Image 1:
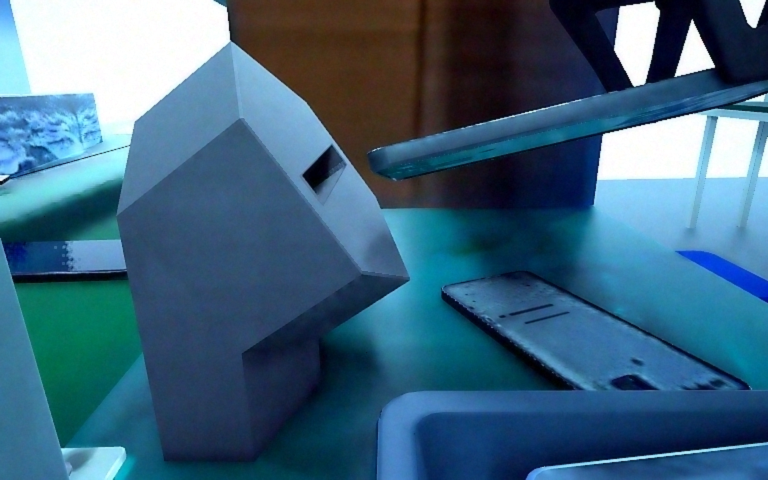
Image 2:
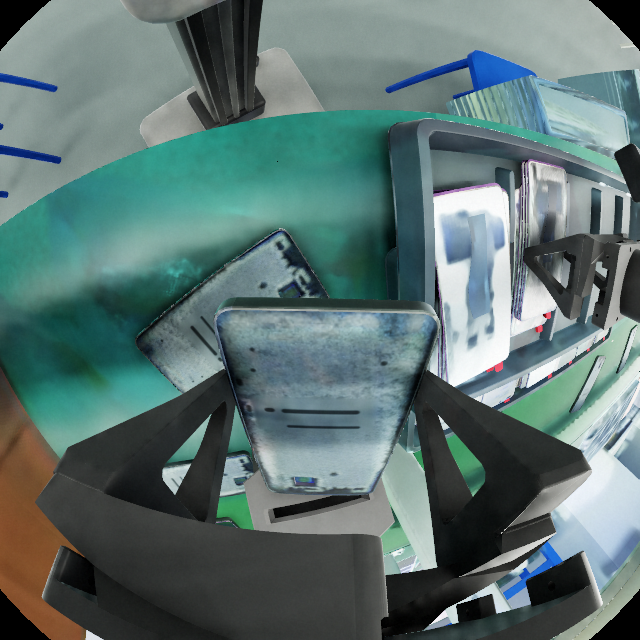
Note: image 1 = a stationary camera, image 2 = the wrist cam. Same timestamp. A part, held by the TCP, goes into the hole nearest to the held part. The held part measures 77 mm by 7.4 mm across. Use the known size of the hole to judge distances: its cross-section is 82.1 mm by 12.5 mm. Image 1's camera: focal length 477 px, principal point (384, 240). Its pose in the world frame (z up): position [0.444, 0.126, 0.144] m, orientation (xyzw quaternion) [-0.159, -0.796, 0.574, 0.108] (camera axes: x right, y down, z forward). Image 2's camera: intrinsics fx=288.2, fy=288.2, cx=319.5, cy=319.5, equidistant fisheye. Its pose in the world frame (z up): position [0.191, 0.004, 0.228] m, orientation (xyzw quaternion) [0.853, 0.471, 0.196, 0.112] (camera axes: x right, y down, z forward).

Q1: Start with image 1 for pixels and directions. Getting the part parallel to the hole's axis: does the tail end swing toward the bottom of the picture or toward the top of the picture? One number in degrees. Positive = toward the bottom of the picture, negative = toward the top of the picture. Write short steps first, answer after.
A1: Leading end at (380, 169)
50 mm back along its center line: (497, 142)
If it were straight, that would be at (480, 99)
The difference has a component of 45.2 px toward the bottom of the picture
At about 2.44 px/mm, that's 45.2 / 2.44 = 18.5 mm
Its tail end leans asin(18.5 / 50) = 22° that way, so its leading end points toward the top of the picture
So: -22
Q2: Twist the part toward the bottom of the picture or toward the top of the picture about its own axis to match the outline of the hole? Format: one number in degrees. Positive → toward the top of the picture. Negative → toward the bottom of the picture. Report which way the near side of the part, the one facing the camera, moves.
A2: -16
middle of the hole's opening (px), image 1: (328, 168)
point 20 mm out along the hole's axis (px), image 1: (365, 141)
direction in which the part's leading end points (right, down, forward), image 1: [-0.97, 0.20, 0.15]
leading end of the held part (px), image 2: (320, 491)
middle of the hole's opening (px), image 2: (319, 506)
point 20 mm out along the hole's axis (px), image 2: (320, 508)
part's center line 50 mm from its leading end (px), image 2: (321, 463)
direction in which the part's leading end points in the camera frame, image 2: [-0.01, 0.81, 0.59]
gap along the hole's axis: 18.9 mm
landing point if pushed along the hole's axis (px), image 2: (319, 490)
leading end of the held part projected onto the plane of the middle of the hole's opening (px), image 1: (345, 194)
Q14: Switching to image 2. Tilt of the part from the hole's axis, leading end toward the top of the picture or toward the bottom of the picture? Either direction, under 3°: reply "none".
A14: down
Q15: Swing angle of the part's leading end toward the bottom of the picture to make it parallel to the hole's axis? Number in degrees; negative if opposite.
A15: -22
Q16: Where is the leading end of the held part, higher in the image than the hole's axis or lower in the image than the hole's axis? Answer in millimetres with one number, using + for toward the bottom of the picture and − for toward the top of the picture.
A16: -13.6
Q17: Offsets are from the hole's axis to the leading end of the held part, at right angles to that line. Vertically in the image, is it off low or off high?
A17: High
